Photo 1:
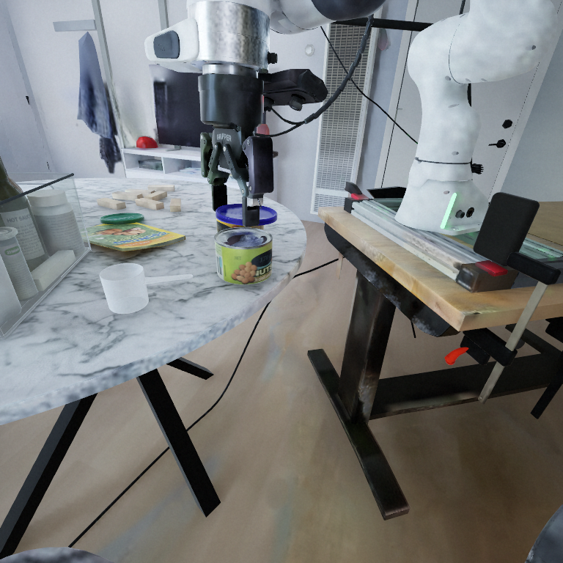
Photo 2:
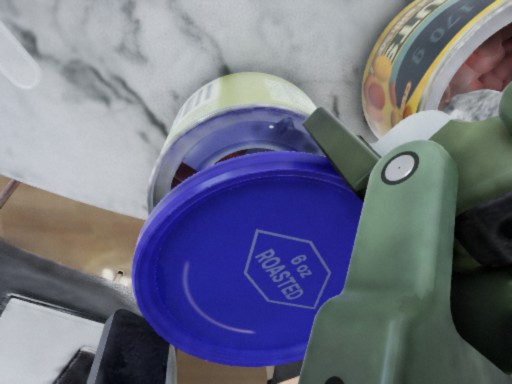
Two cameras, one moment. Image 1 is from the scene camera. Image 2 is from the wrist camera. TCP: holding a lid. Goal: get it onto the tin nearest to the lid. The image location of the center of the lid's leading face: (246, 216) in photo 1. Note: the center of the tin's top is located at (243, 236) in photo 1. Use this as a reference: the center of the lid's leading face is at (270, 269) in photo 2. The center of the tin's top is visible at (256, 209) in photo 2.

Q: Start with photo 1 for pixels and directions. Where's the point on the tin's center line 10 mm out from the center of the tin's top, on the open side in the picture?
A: (243, 229)

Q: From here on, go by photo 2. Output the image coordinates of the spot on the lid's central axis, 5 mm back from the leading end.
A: (272, 280)

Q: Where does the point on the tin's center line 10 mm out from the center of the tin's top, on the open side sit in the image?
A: (259, 224)

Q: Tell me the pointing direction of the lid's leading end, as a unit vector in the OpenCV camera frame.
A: [-0.11, -0.53, 0.84]

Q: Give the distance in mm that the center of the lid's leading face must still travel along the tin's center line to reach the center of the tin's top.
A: 29.6 mm

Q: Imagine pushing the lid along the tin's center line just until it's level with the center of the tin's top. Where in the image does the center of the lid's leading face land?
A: (261, 219)

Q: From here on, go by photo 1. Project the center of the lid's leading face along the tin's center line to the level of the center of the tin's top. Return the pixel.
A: (247, 236)

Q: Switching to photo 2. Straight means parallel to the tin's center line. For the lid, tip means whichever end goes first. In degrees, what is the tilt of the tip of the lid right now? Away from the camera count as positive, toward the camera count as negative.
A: -2°

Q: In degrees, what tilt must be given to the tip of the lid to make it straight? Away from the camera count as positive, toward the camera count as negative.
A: +2°

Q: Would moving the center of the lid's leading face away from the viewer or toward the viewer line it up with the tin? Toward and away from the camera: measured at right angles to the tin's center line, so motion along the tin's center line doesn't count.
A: Toward

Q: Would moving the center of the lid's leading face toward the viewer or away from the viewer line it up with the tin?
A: Toward

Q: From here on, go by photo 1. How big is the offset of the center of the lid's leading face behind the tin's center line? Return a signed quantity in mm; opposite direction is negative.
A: 0.5
